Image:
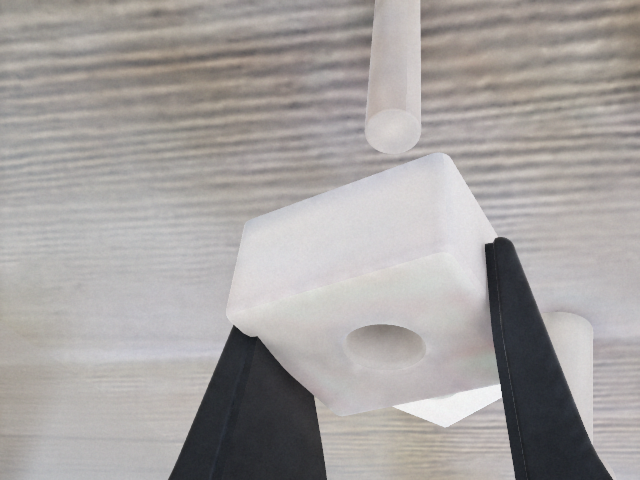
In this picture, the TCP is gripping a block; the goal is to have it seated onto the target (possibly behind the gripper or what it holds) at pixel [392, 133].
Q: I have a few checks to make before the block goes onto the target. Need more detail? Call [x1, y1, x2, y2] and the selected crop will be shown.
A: [150, 10, 530, 390]
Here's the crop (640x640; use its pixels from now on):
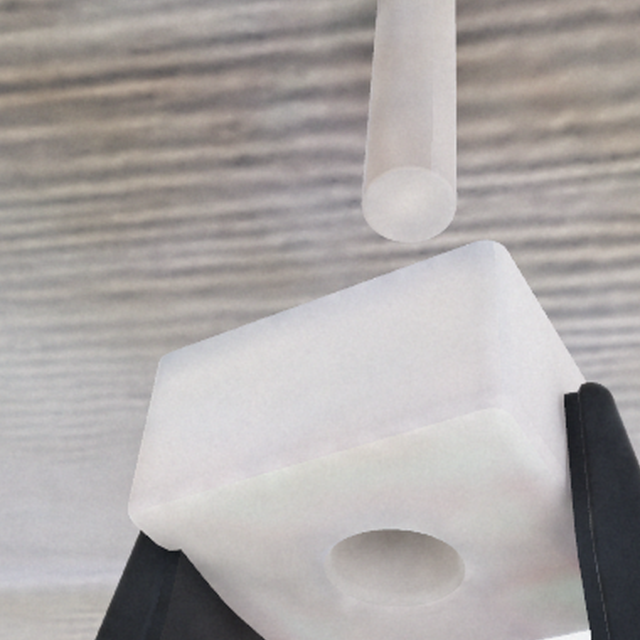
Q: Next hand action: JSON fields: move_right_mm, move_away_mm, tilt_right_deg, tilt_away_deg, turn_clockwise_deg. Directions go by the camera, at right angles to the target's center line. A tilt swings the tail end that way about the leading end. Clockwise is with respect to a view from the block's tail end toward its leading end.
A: {"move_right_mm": 0.3, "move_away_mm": -5.3, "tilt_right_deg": -1, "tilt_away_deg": -1, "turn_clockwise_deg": 0}
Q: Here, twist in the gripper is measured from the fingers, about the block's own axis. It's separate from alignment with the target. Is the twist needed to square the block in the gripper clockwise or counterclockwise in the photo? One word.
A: clockwise
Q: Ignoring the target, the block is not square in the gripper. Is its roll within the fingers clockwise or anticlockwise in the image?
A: Anticlockwise
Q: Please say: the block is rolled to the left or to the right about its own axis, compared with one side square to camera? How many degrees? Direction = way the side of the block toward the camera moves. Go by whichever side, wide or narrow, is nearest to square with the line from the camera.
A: 28 deg left
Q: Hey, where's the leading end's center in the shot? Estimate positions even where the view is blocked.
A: (398, 409)
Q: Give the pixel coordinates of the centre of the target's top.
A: (409, 208)
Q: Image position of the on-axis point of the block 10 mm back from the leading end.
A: (395, 507)
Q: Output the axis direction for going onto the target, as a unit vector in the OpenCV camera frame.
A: [0.10, -0.74, 0.67]
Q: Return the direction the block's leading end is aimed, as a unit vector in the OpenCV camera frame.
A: [0.08, -0.75, 0.66]
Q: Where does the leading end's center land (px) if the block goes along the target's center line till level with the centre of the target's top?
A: (404, 253)
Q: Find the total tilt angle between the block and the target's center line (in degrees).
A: 1
